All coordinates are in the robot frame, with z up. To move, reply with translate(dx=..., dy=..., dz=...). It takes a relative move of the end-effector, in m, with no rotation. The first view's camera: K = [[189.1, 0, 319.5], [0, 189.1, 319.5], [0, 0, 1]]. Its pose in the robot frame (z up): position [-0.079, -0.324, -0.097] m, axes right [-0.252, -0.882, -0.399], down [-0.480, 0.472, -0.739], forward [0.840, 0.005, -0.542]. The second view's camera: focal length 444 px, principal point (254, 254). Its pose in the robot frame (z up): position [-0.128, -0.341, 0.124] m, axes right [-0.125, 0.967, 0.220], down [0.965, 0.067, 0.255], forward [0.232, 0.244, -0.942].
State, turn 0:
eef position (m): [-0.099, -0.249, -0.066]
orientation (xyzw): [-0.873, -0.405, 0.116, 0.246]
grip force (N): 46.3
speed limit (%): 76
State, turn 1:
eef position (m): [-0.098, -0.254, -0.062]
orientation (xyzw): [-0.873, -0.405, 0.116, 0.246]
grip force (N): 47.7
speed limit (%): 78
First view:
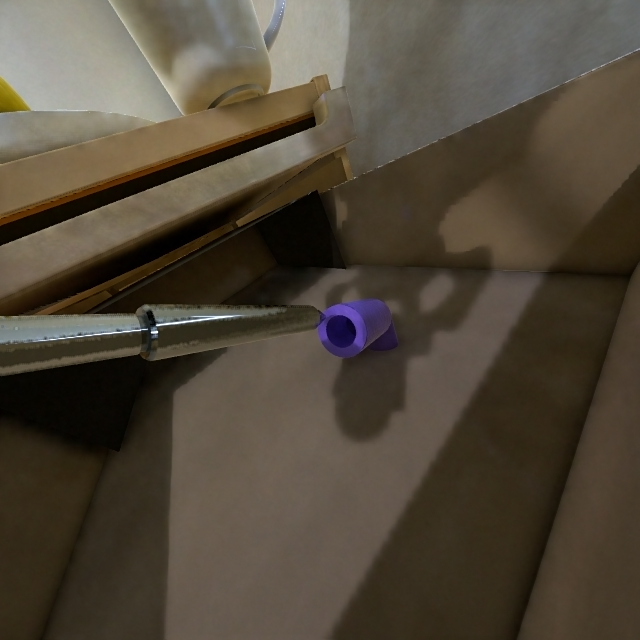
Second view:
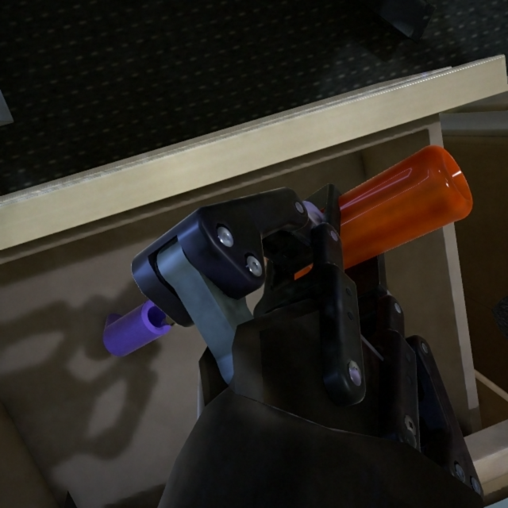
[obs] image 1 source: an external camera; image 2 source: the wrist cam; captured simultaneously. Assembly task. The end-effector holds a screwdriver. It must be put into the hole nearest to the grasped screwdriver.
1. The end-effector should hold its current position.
translate(dx=0.000, dy=0.000, dz=0.000)
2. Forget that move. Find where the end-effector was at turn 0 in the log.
[-0.099, -0.249, -0.066]
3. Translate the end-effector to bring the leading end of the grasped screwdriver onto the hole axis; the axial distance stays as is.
translate(dx=-0.005, dy=0.001, dz=-0.006)
